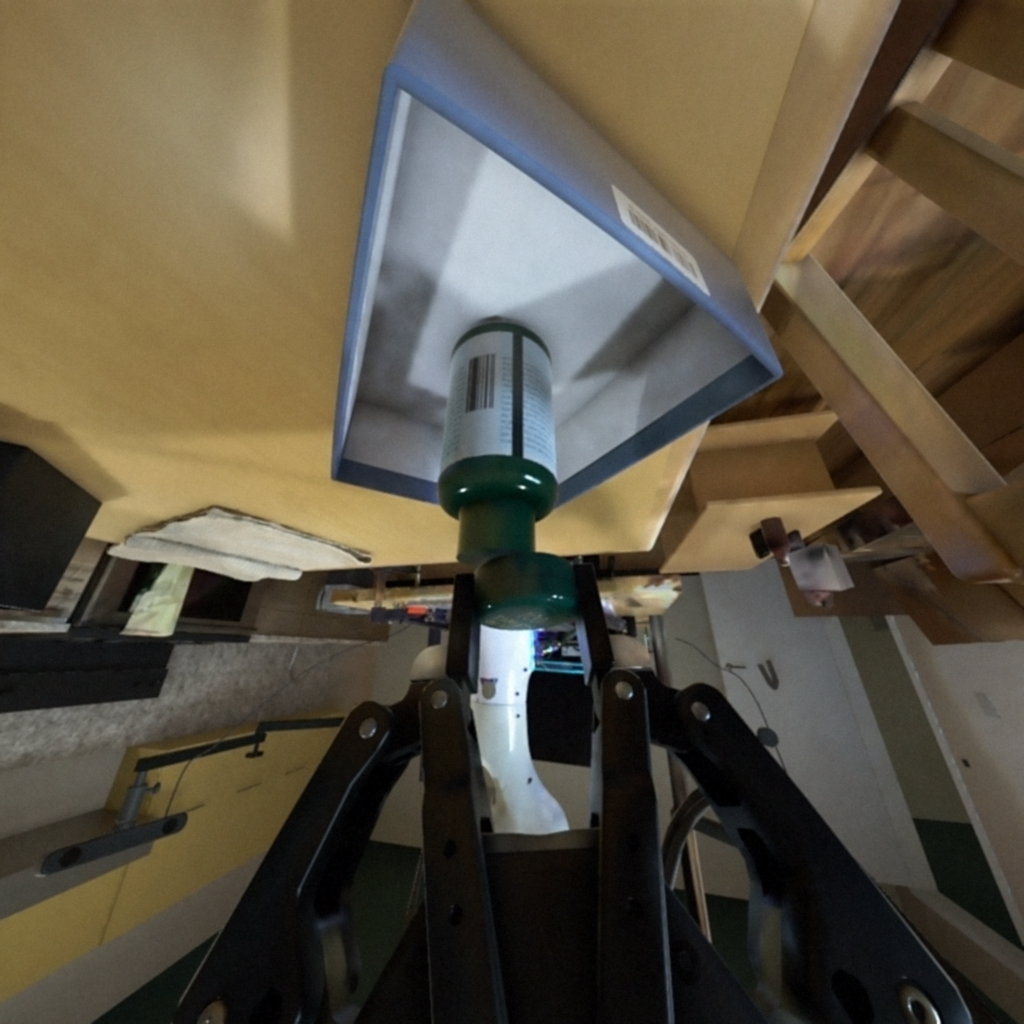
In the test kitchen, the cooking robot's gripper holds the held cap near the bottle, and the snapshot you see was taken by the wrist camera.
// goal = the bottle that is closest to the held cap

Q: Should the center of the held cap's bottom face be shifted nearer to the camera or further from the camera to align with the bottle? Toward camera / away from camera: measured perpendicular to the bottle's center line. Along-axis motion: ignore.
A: Nearer
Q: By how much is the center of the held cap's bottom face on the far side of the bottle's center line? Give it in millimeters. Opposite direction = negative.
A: 5.3
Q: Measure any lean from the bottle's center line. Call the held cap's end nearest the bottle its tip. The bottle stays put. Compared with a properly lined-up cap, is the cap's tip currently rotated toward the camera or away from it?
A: The tip is rotated 10° away from the camera.
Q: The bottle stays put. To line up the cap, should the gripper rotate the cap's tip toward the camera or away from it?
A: Rotate the tip 10° toward the camera.
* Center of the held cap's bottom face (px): (523, 573)
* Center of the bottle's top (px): (496, 559)
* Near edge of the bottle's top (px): (494, 548)
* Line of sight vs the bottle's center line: 75°
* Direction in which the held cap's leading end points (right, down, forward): [-0.05, -0.83, 0.55]
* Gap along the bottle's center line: 4.0 mm
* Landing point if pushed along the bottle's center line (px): (523, 563)
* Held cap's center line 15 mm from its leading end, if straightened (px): (524, 612)
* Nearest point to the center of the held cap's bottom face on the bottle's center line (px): (495, 569)
